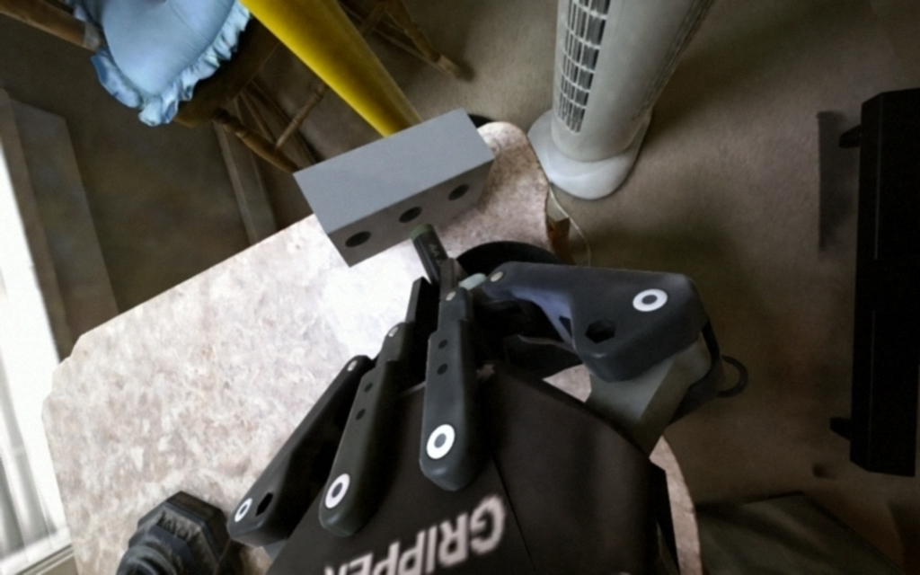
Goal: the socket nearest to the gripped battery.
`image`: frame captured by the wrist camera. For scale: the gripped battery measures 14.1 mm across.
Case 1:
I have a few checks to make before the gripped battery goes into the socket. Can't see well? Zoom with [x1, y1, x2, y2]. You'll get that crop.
[360, 150, 480, 270]
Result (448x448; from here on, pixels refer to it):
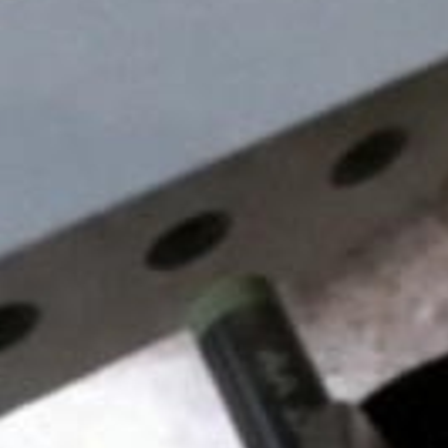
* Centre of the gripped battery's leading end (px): (228,299)
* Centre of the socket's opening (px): (189,241)
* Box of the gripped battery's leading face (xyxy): [183, 266, 273, 329]
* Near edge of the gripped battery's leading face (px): (215,273)
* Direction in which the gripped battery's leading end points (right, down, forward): [-0.41, -0.84, 0.37]
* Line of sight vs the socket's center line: 67°
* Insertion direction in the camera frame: [-0.51, -0.85, 0.13]
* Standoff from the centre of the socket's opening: 14 mm
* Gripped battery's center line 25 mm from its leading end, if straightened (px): (315,443)
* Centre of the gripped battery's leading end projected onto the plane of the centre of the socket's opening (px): (181,220)

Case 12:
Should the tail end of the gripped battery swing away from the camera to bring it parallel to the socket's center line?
Yes

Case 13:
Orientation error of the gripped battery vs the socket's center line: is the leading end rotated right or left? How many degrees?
Right, 5°

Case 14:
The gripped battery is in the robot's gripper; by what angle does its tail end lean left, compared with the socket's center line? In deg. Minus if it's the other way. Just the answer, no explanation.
5

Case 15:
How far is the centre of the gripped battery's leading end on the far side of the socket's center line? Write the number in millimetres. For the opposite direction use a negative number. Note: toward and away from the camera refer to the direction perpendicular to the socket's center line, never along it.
-8
